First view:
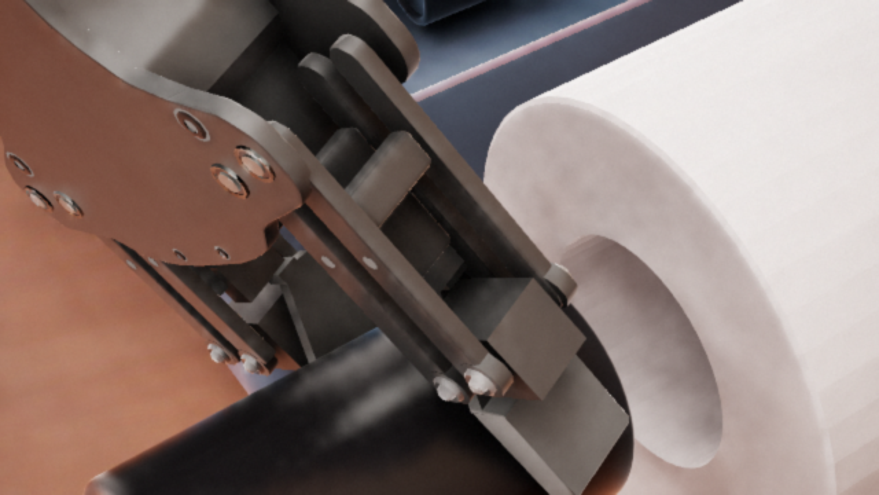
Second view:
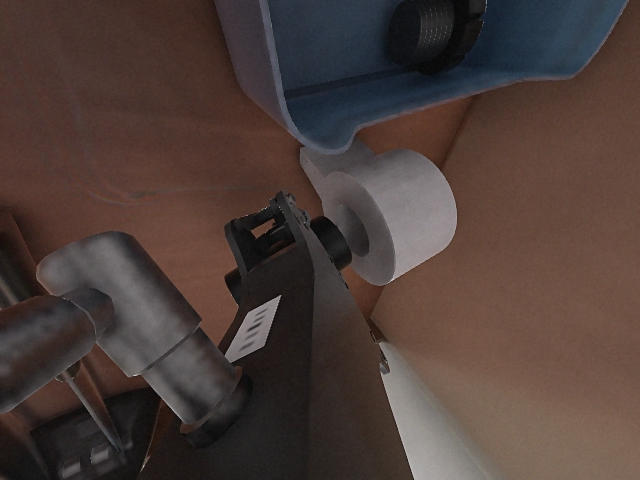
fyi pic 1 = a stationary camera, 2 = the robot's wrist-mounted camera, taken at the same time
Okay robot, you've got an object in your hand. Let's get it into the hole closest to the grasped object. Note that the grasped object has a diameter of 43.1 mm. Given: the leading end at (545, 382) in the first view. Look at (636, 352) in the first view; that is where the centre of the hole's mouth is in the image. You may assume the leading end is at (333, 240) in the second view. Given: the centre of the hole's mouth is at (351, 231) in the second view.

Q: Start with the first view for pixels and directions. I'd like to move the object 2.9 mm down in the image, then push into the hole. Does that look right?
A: No. Tilt the object's back end 7° away from the camera, pivoting on its leading end. Then make that move, and guide it straight in.

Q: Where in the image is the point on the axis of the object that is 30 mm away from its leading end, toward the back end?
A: (401, 464)

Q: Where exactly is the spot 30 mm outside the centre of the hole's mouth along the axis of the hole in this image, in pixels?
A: (491, 432)

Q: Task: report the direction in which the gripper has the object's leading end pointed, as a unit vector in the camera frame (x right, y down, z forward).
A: [0.79, -0.38, 0.49]

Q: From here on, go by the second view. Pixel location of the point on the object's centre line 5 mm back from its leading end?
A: (327, 243)

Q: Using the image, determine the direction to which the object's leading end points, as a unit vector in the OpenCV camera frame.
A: [0.80, -0.52, 0.30]

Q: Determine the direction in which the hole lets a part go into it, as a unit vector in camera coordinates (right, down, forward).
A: [0.87, -0.41, 0.29]

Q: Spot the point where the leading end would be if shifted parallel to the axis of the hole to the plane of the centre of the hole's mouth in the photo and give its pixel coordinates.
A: (352, 230)

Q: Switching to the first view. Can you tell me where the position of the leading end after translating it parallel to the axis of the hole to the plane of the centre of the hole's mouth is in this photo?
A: (628, 336)

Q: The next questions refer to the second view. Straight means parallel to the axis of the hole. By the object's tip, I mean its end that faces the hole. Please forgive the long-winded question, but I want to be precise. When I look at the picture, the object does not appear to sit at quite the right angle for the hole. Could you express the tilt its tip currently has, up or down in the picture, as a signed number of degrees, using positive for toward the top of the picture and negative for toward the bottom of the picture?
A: +7°

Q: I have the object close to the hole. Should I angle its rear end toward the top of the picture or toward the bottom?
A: Top
